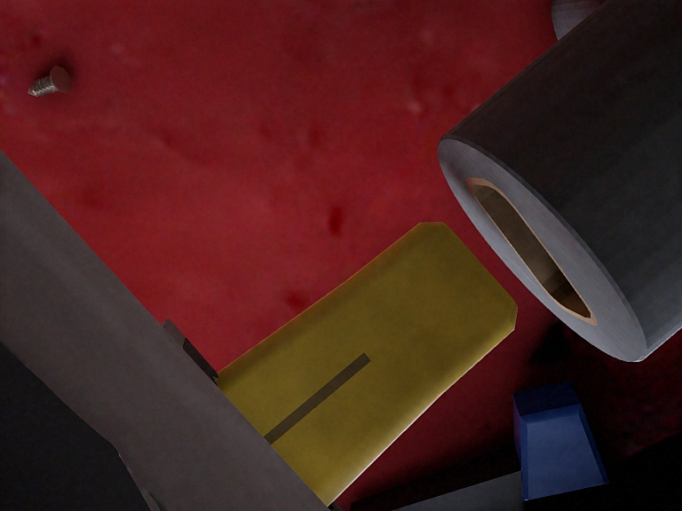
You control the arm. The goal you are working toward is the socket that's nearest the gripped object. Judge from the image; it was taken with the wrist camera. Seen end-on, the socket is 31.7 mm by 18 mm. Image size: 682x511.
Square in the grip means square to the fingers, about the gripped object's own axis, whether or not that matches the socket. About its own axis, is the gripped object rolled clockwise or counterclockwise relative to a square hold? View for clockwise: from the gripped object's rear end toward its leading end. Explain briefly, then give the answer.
Across its leading end, its midline runs from [437, 219] to [520, 313]
Square in the fingers, that would run from [441, 218] to [513, 311]
So it's rolled about 21° counterclockwise
Answer: Counterclockwise
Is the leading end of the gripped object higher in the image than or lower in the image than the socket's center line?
Higher
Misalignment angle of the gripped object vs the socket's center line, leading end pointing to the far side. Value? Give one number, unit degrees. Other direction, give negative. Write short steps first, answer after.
If it were straight, the gripped object would be seen about 81° from end-on
It's seen about 81° from end-on
Its rear end leans 81 - 81 = 0°
Answer: 0
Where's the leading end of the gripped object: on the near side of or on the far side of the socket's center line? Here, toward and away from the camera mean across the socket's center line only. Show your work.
Leading end at [478, 265], socket at [530, 250]
Gap along the axis ≈ 8.4 mm
Pushed straight in, it lands at [511, 238]
Its miss has a component of 5.8 px to the far side
Scale that way ≈ 1.2 px/mm
Offset = 5.8 / 1.2 = 4.8 mm
Answer: Far side
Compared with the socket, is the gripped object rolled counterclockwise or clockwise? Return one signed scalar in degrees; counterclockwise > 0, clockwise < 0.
+22
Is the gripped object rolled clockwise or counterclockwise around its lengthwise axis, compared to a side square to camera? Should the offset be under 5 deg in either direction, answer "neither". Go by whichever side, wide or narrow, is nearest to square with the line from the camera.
neither
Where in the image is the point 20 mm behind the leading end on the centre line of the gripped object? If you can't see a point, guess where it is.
[399, 331]
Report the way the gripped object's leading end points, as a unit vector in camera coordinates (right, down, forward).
[0.77, -0.64, 0.02]
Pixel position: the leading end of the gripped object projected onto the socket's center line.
[495, 279]
